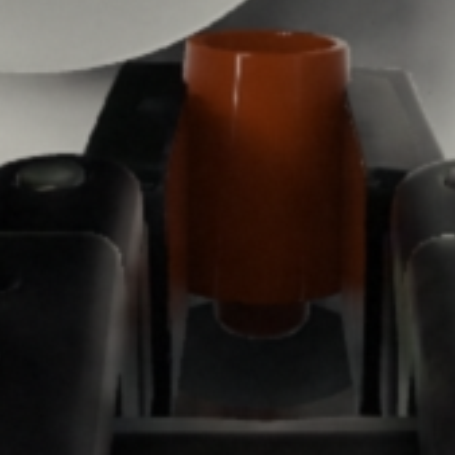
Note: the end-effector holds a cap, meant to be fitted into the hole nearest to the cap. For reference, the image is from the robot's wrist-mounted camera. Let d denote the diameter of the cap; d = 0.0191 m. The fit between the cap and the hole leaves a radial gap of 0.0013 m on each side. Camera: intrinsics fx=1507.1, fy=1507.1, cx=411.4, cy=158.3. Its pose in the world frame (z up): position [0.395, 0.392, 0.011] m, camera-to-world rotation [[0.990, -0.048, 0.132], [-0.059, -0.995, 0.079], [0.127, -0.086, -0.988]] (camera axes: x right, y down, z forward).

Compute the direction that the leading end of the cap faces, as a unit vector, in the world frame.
[-0.06, -0.95, -0.31]
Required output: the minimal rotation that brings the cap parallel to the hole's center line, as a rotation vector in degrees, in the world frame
[10, -1, 0]
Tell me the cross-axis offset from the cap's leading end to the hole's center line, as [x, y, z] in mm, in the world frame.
[-0.1, -0.7, 1.4]
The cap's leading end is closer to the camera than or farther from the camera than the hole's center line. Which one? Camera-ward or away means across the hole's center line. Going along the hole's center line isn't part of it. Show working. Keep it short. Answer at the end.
Leading end at [261, 327], hole at [260, 348]
Gap along the axis ≈ 1.6 mm
Pushed straight in, it lands at [261, 340]
Its miss has a component of 7.8 px farther from the camera
Scale that way ≈ 5.09 px/mm
Offset = 7.8 / 5.09 = 1.5 mm
So: Farther
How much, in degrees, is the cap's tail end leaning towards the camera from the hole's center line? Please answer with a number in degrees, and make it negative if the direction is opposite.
-10
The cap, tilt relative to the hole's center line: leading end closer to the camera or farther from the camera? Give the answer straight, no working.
Closer
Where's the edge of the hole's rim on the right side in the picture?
[370, 350]
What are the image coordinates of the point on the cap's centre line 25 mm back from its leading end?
[267, 77]
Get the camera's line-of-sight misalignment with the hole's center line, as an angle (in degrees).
60 degrees
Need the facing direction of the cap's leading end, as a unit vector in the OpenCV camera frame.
[-0.04, 0.97, 0.22]
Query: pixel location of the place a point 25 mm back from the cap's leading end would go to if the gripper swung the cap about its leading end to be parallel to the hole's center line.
[269, 89]
